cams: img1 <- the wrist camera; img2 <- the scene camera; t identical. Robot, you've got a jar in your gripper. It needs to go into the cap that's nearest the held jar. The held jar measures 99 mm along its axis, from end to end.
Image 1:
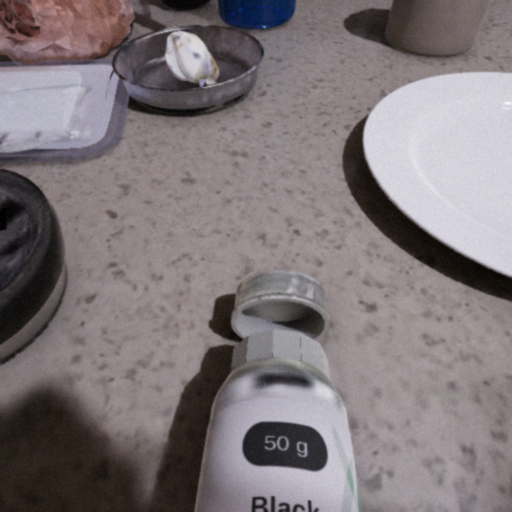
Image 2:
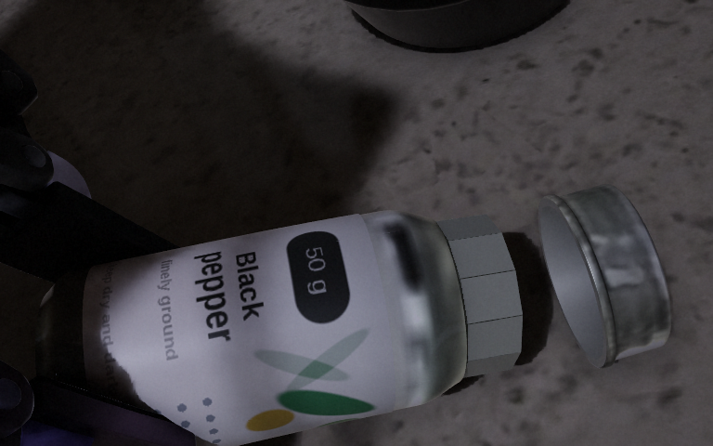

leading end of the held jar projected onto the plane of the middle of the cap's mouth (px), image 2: (570, 267)
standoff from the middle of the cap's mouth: 19.2 mm
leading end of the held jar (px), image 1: (278, 361)
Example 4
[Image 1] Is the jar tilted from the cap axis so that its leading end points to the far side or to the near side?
far side
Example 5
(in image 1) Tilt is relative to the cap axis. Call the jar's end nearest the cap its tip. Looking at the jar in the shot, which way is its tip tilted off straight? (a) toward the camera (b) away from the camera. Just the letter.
b
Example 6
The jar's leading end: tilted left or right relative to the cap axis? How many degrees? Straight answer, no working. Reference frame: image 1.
0°
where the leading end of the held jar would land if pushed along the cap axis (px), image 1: (278, 318)
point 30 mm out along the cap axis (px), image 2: (450, 316)
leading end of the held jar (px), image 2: (492, 290)
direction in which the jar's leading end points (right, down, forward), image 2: [0.98, -0.14, 0.14]
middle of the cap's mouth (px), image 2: (570, 281)
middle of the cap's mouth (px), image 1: (279, 325)
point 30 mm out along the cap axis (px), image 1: (280, 394)
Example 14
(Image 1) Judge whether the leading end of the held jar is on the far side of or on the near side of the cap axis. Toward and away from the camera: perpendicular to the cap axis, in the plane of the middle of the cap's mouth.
near side
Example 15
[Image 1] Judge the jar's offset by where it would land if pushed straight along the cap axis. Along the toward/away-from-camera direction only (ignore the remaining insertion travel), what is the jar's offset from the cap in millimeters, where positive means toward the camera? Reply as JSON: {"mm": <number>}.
{"mm": 5.1}
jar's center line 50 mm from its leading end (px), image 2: (280, 325)
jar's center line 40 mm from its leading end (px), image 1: (278, 474)
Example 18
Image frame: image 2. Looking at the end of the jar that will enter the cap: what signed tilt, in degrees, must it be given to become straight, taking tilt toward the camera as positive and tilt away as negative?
10°
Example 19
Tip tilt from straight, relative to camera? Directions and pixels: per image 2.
10° away from the camera.
